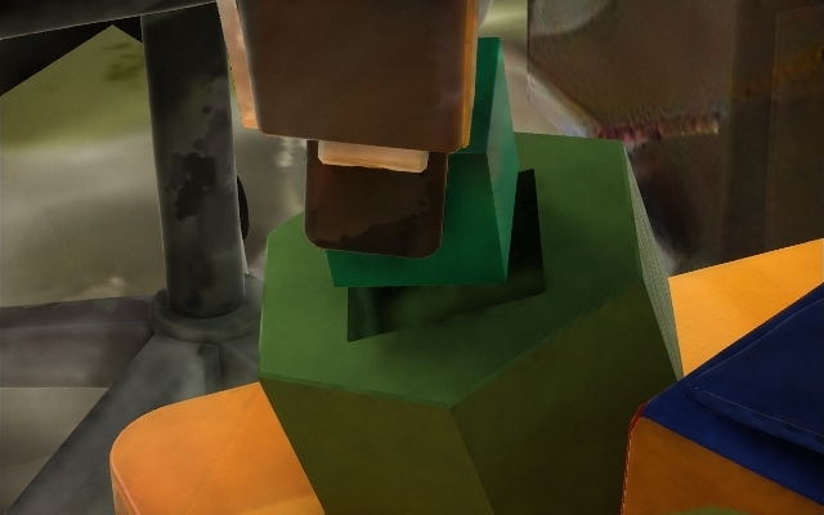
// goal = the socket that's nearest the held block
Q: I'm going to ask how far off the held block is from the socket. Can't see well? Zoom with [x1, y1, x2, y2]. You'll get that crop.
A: [300, 140, 650, 490]
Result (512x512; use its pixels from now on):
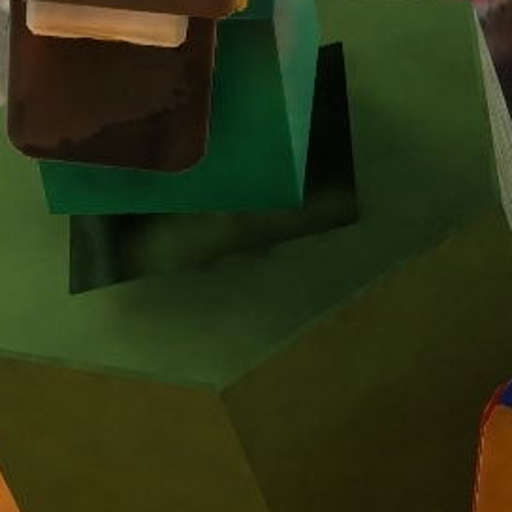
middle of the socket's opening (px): (209, 164)
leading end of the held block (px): (187, 125)
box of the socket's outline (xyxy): [68, 40, 359, 296]
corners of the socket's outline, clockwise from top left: (72, 111), (342, 40), (359, 222), (68, 296)
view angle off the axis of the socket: 53 degrees
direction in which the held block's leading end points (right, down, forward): [0.14, 0.71, 0.69]
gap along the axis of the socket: 6.4 mm
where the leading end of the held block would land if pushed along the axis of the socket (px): (203, 166)
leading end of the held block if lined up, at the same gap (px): (192, 124)

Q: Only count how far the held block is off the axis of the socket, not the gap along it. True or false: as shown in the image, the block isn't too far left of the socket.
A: False

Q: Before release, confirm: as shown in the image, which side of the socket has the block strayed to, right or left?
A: Left

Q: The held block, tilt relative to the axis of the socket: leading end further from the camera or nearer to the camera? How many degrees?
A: further, 7 degrees

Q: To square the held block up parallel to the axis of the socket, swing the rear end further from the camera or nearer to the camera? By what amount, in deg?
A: further, 7 degrees

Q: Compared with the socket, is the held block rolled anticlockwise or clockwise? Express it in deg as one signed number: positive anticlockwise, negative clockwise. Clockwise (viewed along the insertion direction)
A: -8

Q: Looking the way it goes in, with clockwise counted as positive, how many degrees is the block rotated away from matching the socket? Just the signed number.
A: +8

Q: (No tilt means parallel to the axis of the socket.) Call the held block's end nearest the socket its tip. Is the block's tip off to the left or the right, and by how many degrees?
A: The left, 9°
